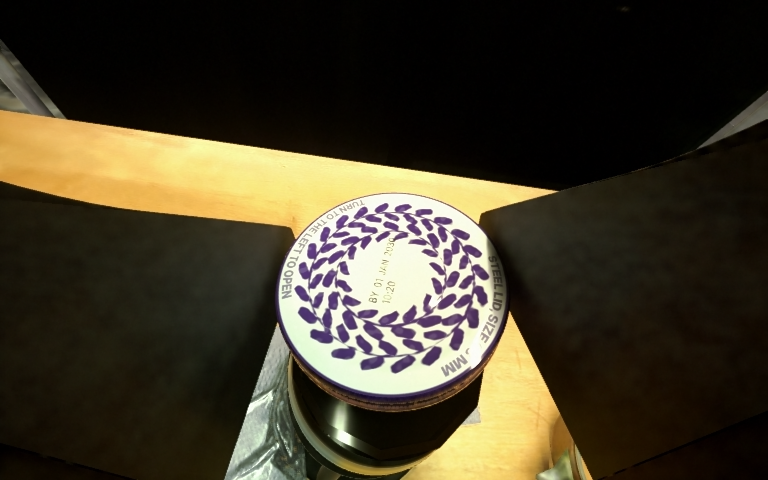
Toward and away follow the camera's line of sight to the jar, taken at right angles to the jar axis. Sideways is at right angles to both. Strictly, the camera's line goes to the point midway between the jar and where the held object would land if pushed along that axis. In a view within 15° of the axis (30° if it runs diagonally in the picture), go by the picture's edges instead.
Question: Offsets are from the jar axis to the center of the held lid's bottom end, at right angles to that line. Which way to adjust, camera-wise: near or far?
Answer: Near.
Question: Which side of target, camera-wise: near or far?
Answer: Far.
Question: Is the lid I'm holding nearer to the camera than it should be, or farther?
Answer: It's farther than it should be.
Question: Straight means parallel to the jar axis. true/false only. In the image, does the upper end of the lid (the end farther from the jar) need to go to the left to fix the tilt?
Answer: false
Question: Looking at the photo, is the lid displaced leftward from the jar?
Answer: Yes
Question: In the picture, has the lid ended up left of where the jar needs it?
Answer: Yes
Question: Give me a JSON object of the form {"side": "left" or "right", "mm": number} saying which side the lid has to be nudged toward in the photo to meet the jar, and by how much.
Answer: {"side": "right", "mm": 6.9}
